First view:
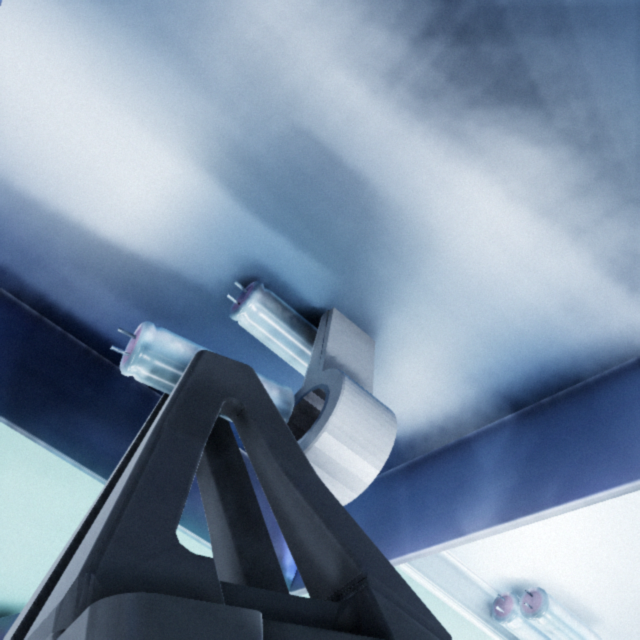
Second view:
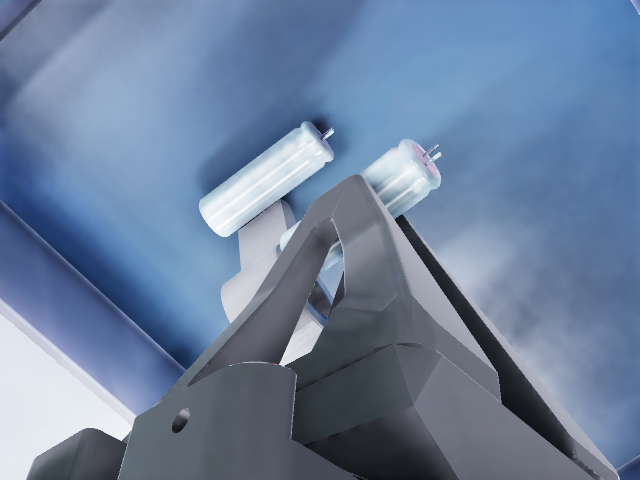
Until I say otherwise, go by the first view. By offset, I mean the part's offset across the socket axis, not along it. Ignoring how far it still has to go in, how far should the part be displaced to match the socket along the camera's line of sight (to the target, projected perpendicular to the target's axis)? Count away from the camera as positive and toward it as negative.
-8.5 mm
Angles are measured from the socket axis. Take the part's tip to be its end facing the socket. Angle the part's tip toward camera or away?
toward
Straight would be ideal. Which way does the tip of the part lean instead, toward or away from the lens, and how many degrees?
Away from the lens, 3°
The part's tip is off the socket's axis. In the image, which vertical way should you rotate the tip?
Down
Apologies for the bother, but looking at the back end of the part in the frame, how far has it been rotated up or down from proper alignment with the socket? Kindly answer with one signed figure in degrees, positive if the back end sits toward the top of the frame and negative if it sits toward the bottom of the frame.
-11°
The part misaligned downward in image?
Yes
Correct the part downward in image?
No
